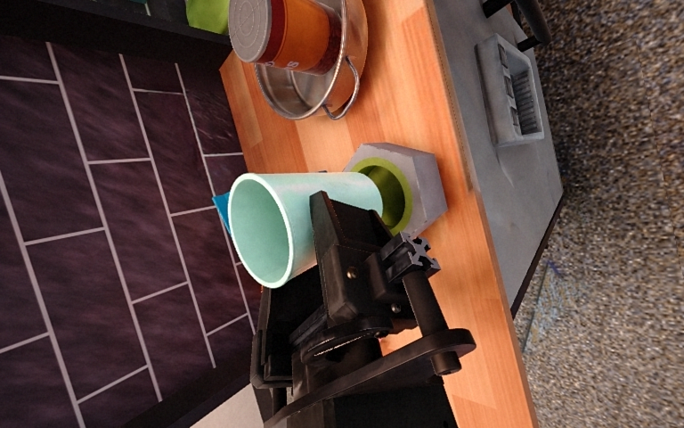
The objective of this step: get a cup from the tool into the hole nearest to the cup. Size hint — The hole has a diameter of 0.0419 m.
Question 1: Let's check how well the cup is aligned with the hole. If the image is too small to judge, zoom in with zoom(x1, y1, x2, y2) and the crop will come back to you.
zoom(250, 130, 480, 360)
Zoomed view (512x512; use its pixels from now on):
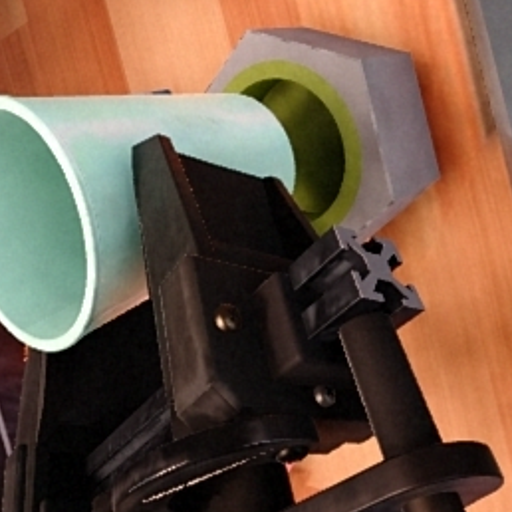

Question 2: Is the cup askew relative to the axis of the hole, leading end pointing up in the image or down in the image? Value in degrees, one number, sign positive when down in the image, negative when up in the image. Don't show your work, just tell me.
1

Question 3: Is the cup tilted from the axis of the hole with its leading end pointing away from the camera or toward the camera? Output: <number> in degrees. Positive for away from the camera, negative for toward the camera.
1

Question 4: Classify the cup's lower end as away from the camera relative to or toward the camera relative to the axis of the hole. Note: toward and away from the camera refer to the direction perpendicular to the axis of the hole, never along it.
Away

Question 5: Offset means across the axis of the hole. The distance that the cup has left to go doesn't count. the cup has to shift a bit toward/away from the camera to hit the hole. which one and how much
toward, 2.4 mm
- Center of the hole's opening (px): [277, 154]
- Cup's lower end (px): [238, 163]
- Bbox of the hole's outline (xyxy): [220, 77, 345, 227]
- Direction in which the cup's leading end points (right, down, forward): [0.67, -0.20, 0.72]
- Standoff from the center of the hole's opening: 14.2 mm
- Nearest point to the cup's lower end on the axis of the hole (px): [245, 164]
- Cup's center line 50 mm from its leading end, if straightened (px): [82, 210]
